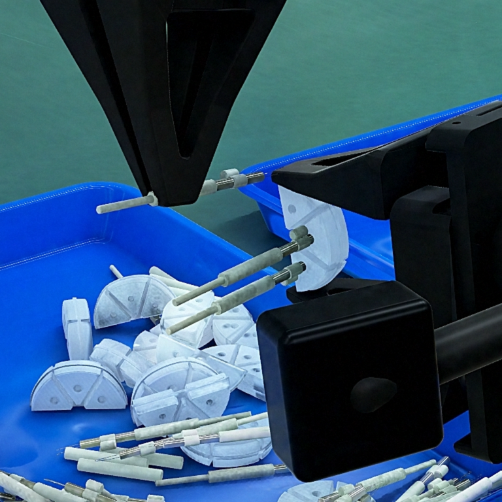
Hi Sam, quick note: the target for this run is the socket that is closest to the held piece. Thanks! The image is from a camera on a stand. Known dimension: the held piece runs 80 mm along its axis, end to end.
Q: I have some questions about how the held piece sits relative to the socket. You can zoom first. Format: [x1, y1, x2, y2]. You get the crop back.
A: [170, 90, 330, 250]
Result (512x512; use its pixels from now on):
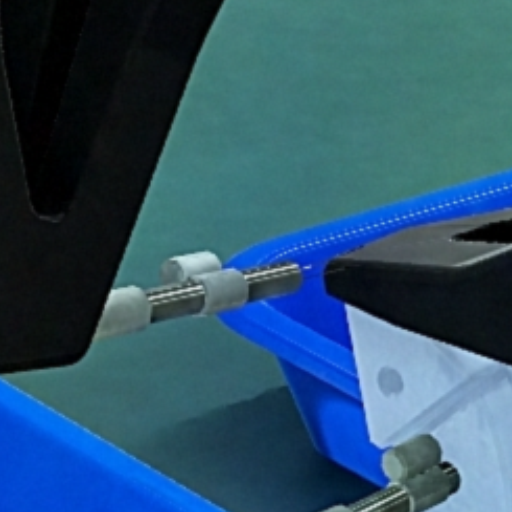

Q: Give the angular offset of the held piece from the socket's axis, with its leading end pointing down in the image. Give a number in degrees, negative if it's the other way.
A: 7

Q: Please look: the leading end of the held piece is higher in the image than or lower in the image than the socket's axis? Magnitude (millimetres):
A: Higher, 13 mm

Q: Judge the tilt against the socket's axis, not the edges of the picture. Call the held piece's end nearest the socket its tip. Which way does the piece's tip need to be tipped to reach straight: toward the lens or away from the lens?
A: Toward the lens, by 3°.

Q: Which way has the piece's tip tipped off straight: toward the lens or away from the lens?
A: Away from the lens, by 3°.

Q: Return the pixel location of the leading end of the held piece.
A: x=361, y=255

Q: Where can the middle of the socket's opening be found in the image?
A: x=392, y=382

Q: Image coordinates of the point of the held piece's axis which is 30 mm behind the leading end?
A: x=157, y=297

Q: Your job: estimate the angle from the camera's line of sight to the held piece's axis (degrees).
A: 44°

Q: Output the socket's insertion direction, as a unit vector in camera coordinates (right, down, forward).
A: [0.68, -0.31, 0.67]

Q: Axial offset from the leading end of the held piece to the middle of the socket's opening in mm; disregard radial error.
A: 0 mm

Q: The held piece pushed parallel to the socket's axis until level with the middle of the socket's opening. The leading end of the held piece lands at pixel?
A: x=362, y=255
